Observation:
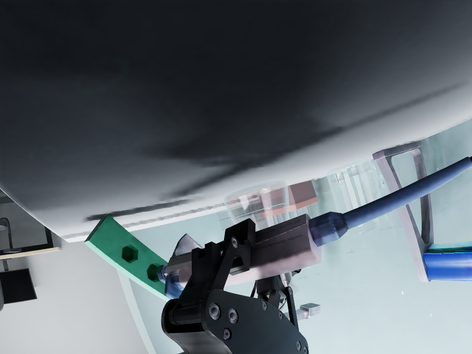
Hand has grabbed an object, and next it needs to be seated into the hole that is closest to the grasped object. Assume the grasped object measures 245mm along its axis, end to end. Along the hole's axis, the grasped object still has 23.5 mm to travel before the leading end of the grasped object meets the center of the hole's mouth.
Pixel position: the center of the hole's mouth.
[155, 272]

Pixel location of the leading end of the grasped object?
[164, 273]

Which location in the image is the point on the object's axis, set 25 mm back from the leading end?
[182, 270]

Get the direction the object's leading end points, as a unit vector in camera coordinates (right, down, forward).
[-0.79, 0.40, 0.46]

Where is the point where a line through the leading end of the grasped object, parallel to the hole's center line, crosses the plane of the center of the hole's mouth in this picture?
[154, 272]

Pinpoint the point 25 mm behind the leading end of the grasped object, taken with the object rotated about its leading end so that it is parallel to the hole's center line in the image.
[179, 275]

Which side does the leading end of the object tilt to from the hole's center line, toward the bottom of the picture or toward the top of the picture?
Down

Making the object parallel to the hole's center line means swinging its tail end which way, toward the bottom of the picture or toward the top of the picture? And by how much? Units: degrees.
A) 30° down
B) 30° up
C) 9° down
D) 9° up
C

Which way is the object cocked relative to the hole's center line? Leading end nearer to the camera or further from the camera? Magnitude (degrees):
8° nearer

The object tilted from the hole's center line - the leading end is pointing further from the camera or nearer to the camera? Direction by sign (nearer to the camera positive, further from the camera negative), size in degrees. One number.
8

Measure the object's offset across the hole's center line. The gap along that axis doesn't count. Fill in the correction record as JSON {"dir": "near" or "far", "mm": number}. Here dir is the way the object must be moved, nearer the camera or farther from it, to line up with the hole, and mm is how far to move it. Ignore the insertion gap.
{"dir": "far", "mm": 1.8}

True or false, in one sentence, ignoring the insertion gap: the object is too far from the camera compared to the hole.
False, it is not too far from the camera.
